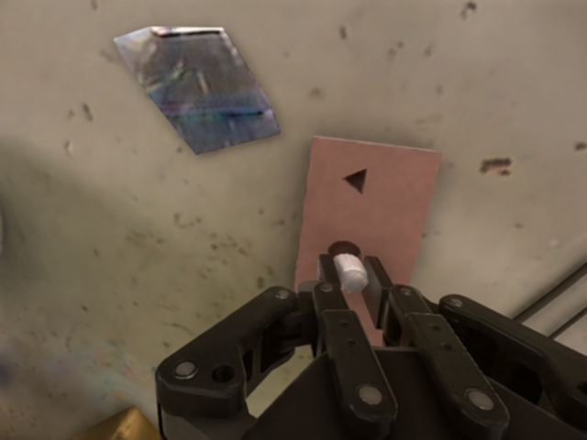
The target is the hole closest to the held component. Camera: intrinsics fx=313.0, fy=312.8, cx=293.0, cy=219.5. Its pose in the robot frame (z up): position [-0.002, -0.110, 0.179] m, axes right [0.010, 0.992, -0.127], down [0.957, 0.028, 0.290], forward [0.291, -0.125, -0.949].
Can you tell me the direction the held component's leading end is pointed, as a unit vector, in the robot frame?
[0.00, -0.21, -0.98]

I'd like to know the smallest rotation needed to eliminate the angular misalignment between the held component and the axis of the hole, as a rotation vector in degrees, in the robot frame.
[12, 0, 0]

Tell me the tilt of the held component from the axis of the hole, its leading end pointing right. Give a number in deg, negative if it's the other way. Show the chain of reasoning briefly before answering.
Leading end at [344, 267]
10 mm back along its center line: [349, 275]
If it were straight, that would be at [345, 275]
The difference has a component of 4.0 px right
At about 1.95 px/mm, that's 4.0 / 1.95 = 2.1 mm
Its rear end leans asin(2.1 / 10) = 12° that way, so its leading end points left
Answer: -12

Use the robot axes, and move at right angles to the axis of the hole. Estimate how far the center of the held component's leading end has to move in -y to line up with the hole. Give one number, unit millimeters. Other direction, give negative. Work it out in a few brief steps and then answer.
Move right ≈ 0.0 mm, along [-0.10, 1.00, 0.00]
Move away from the camera ≈ 0.3 mm, along [1.00, 0.10, 0.00]
y: 0.0 × 1.0 + 0.3 × 0.1 = 0.0 mm
Answer: 0.0

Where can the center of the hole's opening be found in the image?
[344, 254]

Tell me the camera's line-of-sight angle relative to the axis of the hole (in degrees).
23 degrees

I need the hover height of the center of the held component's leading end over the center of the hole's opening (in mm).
18.4 mm

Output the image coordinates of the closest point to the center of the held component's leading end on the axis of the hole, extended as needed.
[344, 267]

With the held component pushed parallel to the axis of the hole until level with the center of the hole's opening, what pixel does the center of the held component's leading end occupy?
[343, 253]
